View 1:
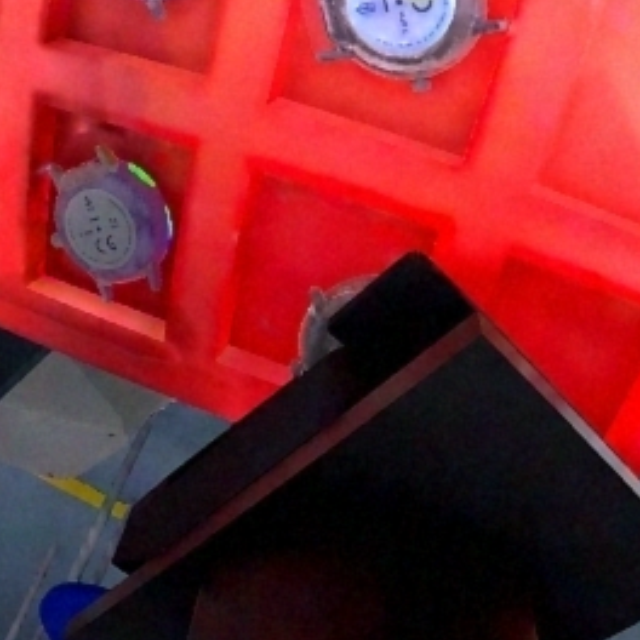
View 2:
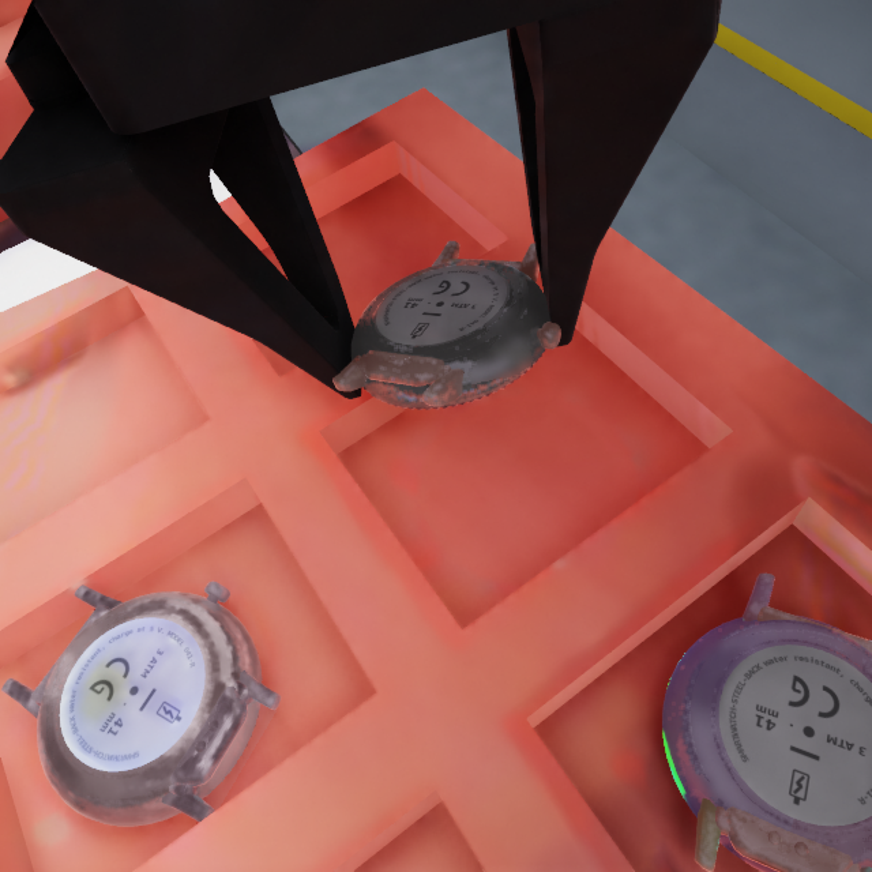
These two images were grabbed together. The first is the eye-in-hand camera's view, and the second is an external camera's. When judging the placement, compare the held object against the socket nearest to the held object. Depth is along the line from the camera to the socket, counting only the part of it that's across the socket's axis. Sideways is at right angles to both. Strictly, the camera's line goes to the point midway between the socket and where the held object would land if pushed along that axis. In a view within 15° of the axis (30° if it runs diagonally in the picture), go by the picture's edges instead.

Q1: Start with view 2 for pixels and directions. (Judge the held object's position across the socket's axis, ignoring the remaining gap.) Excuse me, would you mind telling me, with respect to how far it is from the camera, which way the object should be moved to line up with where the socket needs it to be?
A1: Nearer the camera
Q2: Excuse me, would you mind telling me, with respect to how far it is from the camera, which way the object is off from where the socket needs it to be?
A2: Too far from the camera
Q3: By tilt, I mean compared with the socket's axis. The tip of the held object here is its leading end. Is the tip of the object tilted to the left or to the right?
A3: The tip is tilted to the right.
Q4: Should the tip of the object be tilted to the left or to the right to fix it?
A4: The tip should be tilted to the left.
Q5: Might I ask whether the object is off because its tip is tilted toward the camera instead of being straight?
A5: Yes
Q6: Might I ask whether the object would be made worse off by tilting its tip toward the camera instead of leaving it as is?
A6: Yes
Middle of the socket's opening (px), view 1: (317, 301)
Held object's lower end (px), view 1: (375, 337)
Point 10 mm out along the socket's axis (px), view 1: (308, 316)
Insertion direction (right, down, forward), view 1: [0.20, -0.48, 0.86]
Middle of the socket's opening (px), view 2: (517, 431)
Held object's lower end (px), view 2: (453, 346)
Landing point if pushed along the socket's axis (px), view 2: (458, 375)
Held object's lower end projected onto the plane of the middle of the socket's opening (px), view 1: (382, 320)
